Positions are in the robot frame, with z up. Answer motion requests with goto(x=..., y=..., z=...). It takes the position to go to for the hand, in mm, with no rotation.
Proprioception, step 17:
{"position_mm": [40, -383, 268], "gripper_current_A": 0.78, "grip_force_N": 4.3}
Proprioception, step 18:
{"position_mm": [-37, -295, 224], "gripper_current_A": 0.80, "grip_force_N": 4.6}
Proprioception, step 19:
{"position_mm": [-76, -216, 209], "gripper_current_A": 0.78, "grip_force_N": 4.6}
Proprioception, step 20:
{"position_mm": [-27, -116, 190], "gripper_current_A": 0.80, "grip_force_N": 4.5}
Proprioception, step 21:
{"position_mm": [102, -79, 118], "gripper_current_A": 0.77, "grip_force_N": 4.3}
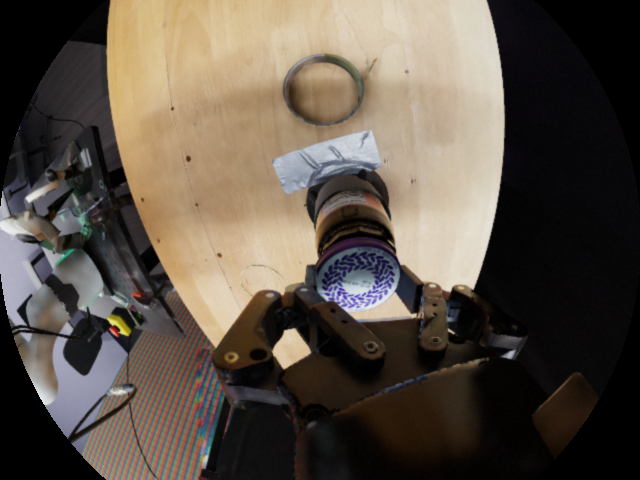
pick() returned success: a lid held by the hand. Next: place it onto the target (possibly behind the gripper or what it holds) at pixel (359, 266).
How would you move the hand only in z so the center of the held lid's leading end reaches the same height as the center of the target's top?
goto(x=102, y=-79, z=115)
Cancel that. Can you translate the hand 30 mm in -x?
goto(x=72, y=-79, z=118)
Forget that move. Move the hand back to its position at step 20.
goto(x=-27, y=-116, z=190)
